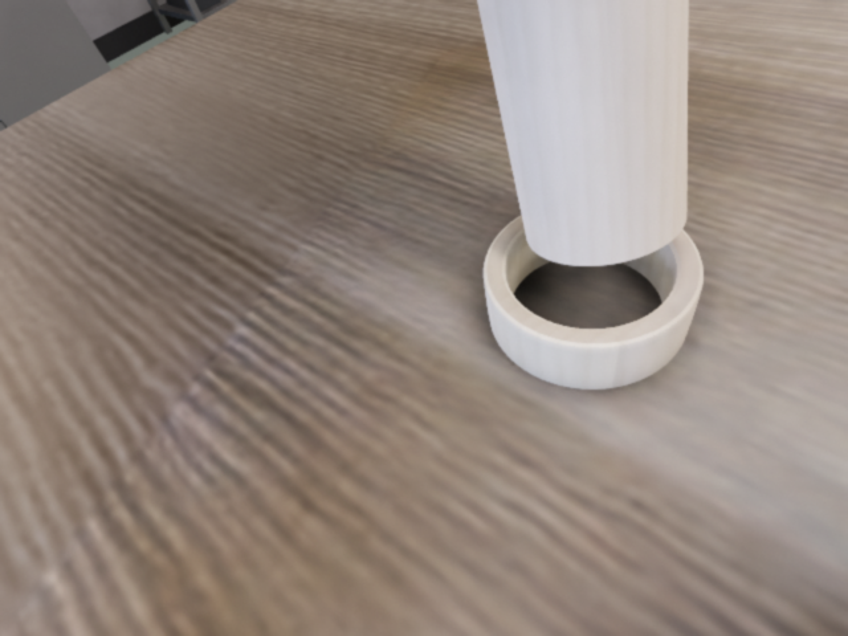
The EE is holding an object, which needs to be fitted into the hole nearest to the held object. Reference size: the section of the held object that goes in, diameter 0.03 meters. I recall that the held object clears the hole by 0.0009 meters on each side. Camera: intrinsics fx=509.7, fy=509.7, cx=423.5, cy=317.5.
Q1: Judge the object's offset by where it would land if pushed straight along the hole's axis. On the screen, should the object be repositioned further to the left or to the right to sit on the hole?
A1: It should be repositioned further to the left.

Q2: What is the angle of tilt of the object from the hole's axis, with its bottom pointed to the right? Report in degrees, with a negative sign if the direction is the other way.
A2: 9

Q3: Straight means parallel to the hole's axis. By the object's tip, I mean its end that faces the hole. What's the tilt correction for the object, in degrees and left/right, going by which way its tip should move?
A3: 9° left

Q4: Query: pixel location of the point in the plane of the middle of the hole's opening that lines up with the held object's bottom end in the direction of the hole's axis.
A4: (600, 242)

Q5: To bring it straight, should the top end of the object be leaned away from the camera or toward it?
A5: Lean it 11 degrees toward the camera.

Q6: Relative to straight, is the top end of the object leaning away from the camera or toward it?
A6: It leans 11 degrees away from the camera.

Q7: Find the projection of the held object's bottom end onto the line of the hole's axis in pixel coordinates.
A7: (588, 242)

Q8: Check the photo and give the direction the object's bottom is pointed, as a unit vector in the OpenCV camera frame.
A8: [0.29, 0.76, 0.58]

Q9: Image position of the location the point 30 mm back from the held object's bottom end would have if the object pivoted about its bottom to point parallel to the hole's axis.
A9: (616, 74)

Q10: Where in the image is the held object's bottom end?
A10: (602, 222)

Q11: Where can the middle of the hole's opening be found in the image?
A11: (587, 261)

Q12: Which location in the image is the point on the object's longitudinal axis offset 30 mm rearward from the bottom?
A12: (586, 64)

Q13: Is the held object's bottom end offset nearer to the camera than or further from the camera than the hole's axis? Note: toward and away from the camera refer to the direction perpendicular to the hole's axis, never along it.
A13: further

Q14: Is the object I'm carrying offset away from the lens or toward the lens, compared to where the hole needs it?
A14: It's offset away from the lens.
